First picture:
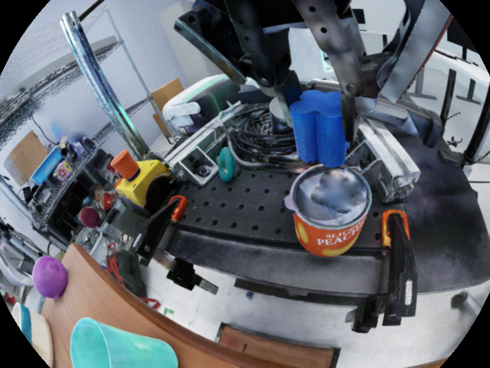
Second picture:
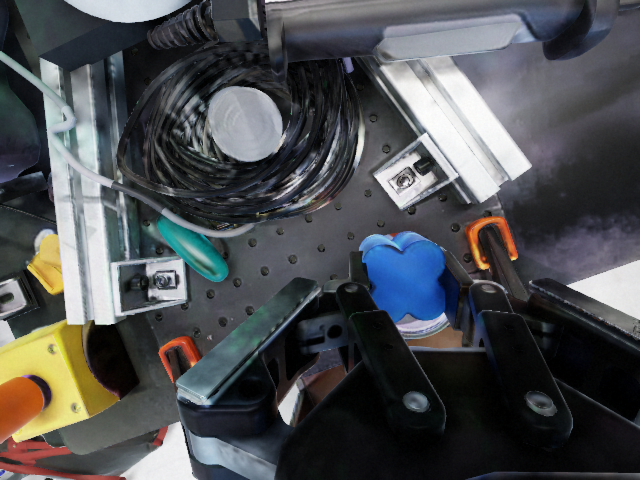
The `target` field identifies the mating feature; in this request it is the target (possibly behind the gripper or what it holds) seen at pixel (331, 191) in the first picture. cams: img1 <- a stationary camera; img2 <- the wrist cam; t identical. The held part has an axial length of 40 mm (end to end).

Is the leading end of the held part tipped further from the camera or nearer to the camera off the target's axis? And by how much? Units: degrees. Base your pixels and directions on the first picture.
1.9° further

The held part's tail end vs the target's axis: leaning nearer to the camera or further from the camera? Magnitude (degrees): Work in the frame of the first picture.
1.9° nearer

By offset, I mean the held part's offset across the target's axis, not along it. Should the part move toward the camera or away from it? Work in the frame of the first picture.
toward

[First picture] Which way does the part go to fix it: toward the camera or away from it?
Toward the camera, 23.0 mm.

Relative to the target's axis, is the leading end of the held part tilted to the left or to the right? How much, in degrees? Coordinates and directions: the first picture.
0.5° right
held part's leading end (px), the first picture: [324, 148]
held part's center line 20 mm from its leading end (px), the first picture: [323, 126]
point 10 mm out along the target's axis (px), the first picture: [332, 182]
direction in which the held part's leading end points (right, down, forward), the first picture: [0.31, 0.64, 0.70]
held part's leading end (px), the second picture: [393, 265]
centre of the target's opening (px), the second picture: [411, 289]
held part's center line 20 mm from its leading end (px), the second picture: [398, 273]
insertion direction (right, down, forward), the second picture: [0.08, -0.10, 0.99]
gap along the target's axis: 22.6 mm
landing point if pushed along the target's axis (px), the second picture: [388, 259]
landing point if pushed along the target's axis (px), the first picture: [324, 170]
